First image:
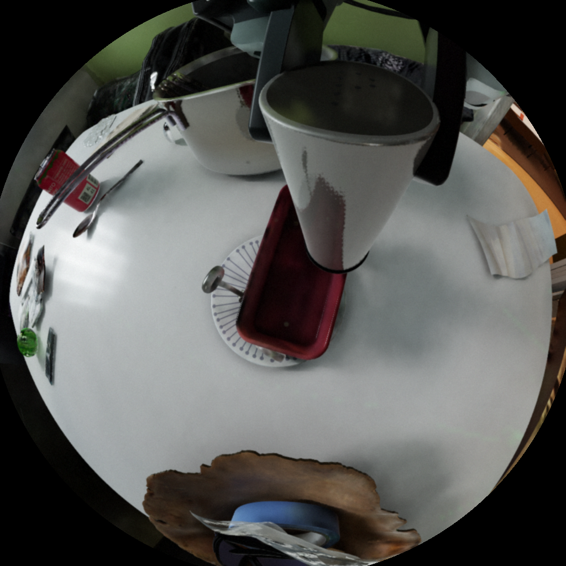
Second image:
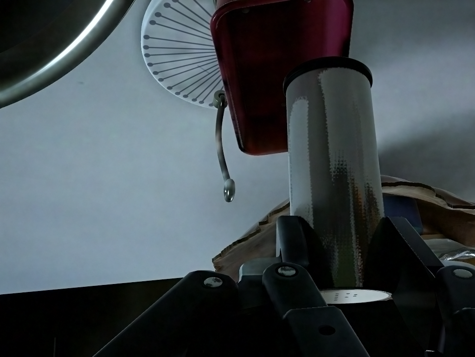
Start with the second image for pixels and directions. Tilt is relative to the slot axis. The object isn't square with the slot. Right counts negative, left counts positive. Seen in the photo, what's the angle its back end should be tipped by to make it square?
-6°

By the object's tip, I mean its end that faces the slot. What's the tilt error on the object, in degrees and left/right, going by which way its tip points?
6° right

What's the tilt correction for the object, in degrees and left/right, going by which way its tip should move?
6° left

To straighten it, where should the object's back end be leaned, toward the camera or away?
It should be leaned toward the camera.

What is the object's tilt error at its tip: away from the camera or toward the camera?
The tip is off by 4° toward the camera.

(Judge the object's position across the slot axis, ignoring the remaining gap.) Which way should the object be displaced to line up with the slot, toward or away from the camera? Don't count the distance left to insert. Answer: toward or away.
away

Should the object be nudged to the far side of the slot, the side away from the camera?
Yes

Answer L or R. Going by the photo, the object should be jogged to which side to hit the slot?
L

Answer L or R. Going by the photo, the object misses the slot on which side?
R

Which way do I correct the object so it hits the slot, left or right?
left
